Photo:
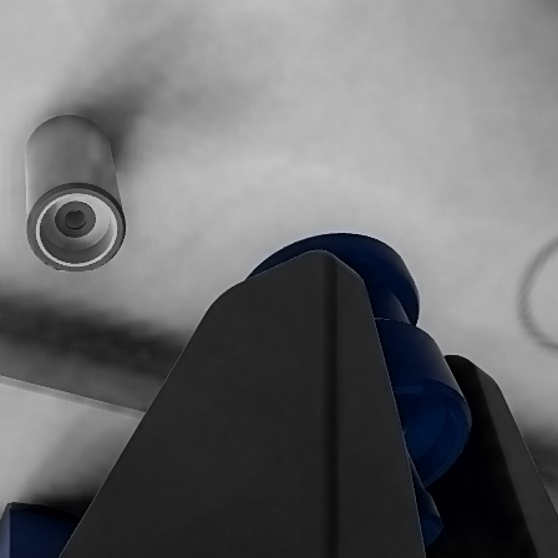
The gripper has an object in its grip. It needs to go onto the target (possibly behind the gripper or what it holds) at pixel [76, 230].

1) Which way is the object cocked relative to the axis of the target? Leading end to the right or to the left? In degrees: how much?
1 degree left
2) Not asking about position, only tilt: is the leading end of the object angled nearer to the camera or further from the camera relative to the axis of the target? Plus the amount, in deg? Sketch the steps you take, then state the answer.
If it were straight, the object would be seen about 31° from end-on
It's seen about 47° from end-on
Its back end leans 47 - 31 = 16° further from the camera, so its leading end points nearer to the camera
Final answer: 16 degrees nearer
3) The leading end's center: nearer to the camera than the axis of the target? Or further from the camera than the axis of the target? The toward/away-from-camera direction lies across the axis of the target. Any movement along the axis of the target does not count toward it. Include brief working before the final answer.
Leading end at (318, 300), target at (76, 230)
Gap along the axis ≈ 12.6 mm
Pushed straight on, it lands at (287, 231)
Its miss has a component of 58.1 px further from the camera
Scale that way ≈ 10.47 px/mm
Offset = 58.1 / 10.47 = 5.5 mm
Final answer: Further
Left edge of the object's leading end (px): (229, 328)
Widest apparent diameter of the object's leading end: 187 px
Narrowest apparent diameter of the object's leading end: 129 px
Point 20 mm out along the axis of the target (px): (90, 353)
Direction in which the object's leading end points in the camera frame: [-0.21, -0.59, 0.78]
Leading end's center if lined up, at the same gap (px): (84, 302)
